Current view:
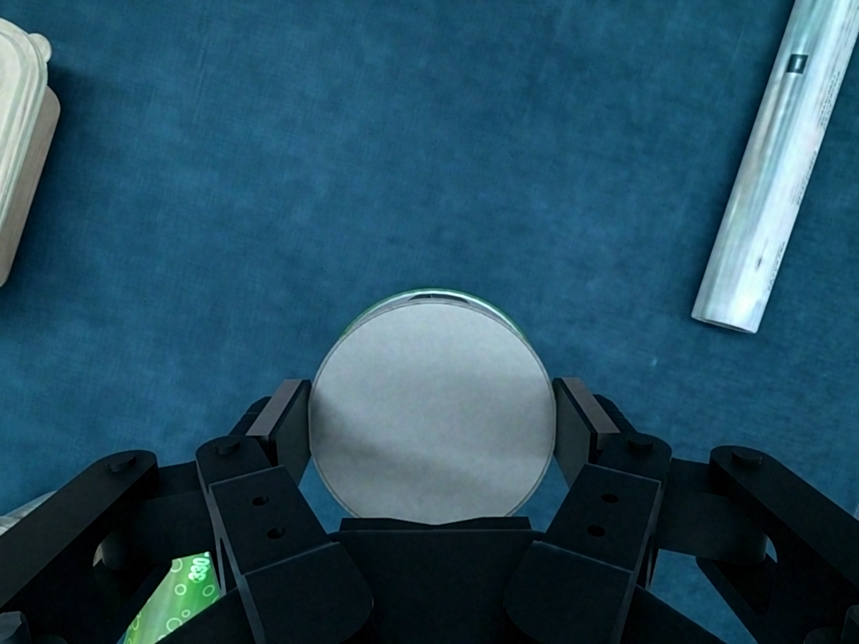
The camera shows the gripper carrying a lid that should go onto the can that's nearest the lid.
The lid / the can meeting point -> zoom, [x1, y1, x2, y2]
[190, 144, 690, 644]
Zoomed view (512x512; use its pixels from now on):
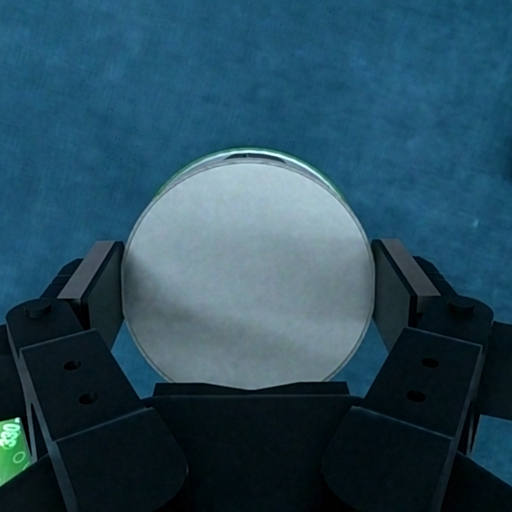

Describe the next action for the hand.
Swing the lid's rear end 4 degrees up in the image, pivoting on its leading end. Shift the lid 3.7 mm up in the image. Then guide it straight on.

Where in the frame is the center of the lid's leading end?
(247, 280)

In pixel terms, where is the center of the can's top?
(248, 263)

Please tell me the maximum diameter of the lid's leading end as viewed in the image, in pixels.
246 px

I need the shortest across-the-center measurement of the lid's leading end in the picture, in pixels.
237 px

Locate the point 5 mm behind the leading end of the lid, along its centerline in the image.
(247, 285)

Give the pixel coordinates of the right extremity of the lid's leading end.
(370, 280)

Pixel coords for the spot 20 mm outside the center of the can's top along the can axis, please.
(247, 280)

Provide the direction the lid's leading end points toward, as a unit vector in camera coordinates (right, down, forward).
[0.00, -0.12, 0.99]

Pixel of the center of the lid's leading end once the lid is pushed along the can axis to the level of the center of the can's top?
(248, 276)
